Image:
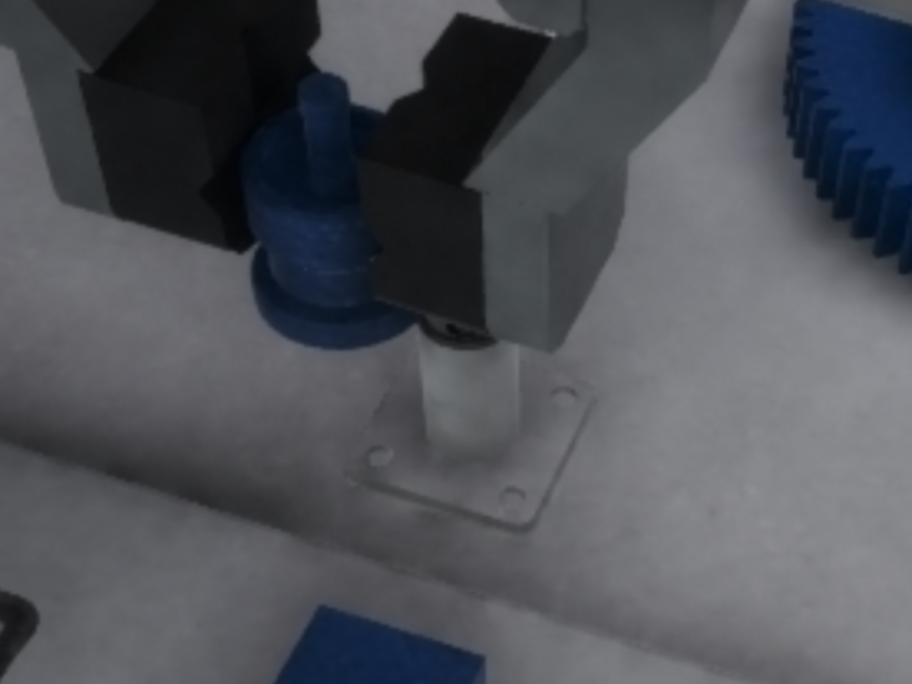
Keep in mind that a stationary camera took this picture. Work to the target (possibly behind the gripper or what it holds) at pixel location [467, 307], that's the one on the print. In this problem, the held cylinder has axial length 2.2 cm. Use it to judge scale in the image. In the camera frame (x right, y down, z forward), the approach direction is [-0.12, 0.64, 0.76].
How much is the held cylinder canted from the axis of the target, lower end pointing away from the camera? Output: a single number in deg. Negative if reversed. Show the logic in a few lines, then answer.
If it were straight, the held cylinder would be seen about 43° from end-on
It's seen about 43° from end-on
Its back end leans 43 - 43 = 0°
Answer: 0

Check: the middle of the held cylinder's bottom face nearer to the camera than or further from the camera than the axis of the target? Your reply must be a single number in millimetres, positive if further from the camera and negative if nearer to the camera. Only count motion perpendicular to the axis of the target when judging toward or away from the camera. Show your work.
Lower end at (345, 290), target at (467, 307)
Gap along the axis ≈ 0.1 mm
Pushed straight on, it lands at (345, 291)
Its miss has a component of 24.8 px further from the camera
Scale that way ≈ 8.86 px/mm
Offset = 24.8 / 8.86 = 2.8 mm
Answer: +2.8

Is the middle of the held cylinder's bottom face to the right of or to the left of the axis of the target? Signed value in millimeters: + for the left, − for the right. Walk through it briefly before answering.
Lower end at (345, 290), target at (467, 307)
Gap along the axis ≈ 0.1 mm
Pushed straight on, it lands at (345, 291)
Its miss has a component of 119.6 px to the left
Scale that way ≈ 12.38 px/mm
Offset = 119.6 / 12.38 = 9.7 mm
Answer: +9.7

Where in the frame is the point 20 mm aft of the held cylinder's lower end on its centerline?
(324, 106)

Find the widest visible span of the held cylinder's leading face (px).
181 px

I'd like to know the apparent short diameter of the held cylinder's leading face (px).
125 px

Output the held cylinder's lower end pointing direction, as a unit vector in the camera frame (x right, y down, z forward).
[-0.12, 0.63, 0.76]

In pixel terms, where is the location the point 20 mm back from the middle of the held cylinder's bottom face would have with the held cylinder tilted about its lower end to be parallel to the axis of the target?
(322, 105)
